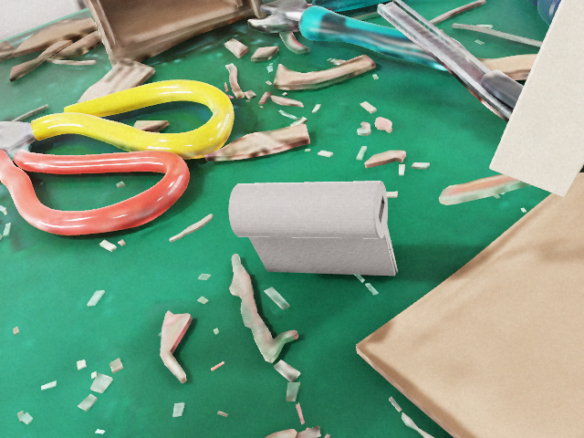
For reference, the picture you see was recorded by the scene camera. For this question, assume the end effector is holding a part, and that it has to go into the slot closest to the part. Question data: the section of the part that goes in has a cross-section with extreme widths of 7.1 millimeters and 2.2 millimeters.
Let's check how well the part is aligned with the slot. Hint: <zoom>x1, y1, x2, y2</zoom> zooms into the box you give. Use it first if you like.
<zoom>330, 50, 530, 250</zoom>
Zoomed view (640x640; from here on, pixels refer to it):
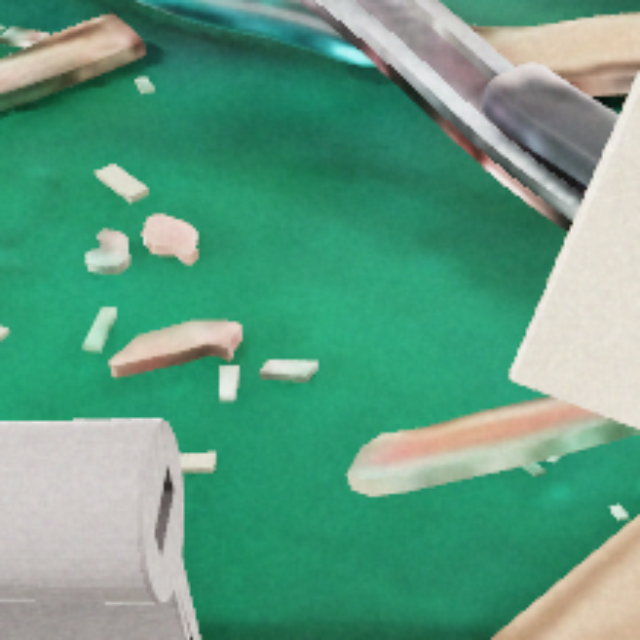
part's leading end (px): [350, 474]
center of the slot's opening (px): [164, 511]
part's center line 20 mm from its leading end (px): [570, 421]
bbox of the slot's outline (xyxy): [154, 463, 174, 559]
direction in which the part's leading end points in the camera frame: [-0.86, 0.22, 0.46]
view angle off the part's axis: 75 degrees
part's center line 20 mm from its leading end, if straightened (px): [579, 472]
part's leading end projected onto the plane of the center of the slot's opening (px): [160, 476]
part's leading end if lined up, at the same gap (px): [353, 511]
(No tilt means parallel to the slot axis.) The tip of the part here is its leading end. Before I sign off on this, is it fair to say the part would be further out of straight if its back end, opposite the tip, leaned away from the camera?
No
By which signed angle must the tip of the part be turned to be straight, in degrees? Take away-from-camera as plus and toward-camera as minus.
-8°
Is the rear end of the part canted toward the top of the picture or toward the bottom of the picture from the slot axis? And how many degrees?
up, 13 degrees
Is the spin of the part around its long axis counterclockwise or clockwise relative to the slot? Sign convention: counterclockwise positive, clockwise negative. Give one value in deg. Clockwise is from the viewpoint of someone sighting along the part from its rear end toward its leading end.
-9
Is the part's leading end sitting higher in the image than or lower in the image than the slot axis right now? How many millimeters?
higher, 3 mm
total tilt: 15 degrees
